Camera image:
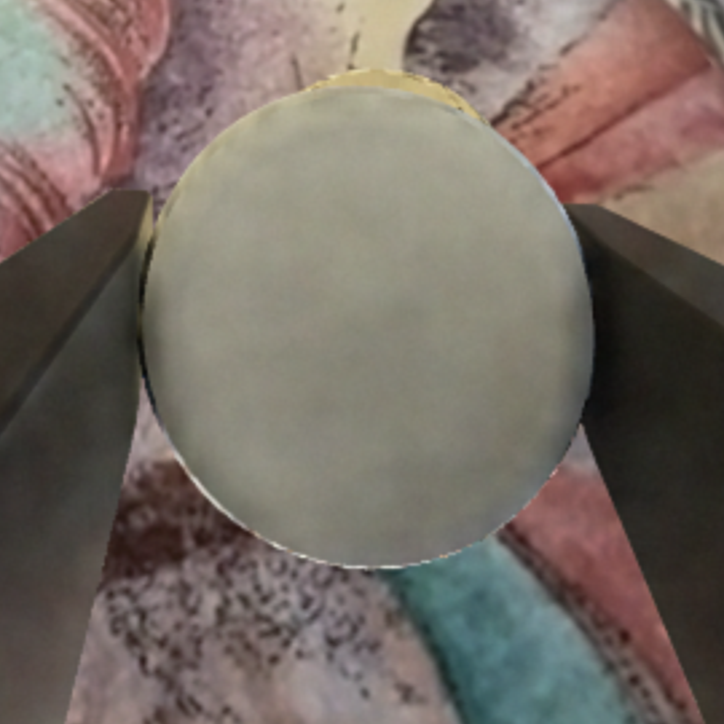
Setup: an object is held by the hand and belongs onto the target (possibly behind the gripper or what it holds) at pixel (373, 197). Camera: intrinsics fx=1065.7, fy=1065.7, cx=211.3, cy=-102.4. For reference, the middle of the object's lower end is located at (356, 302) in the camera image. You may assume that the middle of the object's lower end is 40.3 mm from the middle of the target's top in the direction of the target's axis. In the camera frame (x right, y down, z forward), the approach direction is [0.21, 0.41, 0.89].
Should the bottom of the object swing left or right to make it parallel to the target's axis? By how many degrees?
Right, 10°
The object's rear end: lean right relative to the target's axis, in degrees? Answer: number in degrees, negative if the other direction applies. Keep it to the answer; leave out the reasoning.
10
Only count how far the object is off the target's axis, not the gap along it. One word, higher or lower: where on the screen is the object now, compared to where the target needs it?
lower
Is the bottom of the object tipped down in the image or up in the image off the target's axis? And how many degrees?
Up, 15°
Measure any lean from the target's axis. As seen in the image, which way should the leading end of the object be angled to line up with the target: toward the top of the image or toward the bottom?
bottom
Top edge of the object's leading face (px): (350, 85)
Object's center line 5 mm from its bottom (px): (362, 314)
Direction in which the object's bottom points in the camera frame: [0.02, 0.17, 0.99]
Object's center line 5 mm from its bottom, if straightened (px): (351, 298)
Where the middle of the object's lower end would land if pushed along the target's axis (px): (383, 325)
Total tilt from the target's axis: 18°
